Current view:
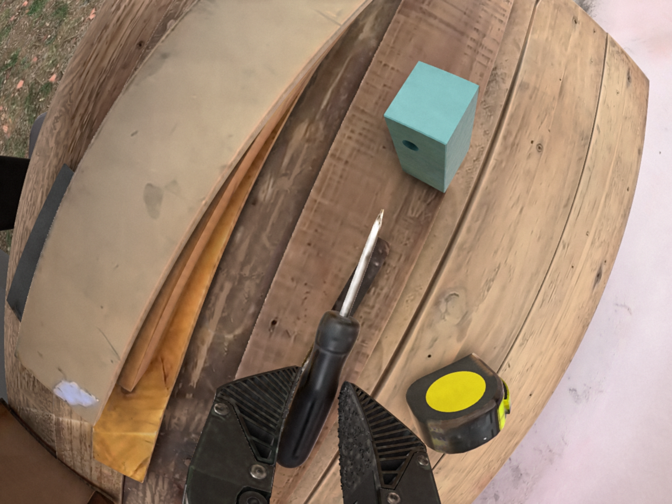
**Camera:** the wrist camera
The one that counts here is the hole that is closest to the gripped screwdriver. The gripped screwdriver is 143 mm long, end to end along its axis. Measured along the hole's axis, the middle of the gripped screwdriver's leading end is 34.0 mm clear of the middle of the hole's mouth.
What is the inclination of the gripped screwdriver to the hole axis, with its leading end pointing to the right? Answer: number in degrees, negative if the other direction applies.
-11

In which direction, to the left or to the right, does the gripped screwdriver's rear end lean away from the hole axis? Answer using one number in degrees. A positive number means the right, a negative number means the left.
+11

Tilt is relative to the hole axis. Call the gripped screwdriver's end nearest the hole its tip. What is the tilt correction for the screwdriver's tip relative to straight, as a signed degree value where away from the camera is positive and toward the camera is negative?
-3°

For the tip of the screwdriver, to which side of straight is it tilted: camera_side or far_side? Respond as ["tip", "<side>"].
["tip", "far_side"]

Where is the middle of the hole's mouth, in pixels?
(410, 145)

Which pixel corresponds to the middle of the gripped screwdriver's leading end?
(382, 209)

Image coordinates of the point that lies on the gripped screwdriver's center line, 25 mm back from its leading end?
(364, 260)

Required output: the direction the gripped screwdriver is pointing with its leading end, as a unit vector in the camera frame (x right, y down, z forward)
[0.35, -0.94, -0.01]

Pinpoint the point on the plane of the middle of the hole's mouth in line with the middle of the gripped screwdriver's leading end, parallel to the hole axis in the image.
(419, 149)

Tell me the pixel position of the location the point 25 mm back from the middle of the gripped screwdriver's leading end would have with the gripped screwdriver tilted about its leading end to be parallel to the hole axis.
(354, 255)
